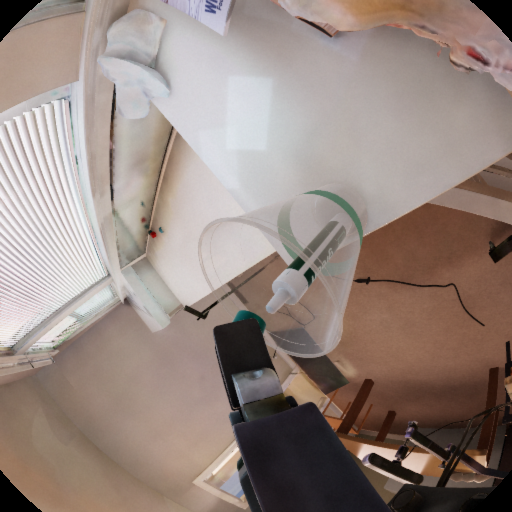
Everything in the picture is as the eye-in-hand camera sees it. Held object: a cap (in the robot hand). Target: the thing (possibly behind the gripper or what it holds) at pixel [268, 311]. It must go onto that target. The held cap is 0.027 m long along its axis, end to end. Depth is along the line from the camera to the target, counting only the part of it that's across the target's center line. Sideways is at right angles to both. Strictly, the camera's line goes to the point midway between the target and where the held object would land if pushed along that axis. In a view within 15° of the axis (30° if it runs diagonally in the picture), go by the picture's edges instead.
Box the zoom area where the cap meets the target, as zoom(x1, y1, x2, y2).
zoom(190, 280, 290, 380)
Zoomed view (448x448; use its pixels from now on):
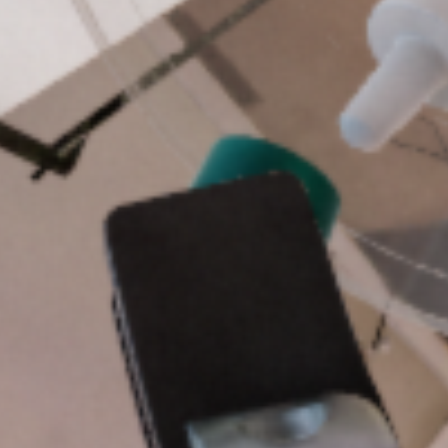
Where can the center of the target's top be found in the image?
(351, 141)
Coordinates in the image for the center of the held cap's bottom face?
(277, 175)
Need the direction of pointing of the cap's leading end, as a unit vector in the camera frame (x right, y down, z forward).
[0.35, -0.69, 0.63]
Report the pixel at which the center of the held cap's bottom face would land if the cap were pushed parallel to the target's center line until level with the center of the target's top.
(315, 135)
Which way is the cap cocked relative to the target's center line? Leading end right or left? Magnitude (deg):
18 deg left
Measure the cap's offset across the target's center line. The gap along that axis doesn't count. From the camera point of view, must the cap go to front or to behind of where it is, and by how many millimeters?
To front, 5.2 mm
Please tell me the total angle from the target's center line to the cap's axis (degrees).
18
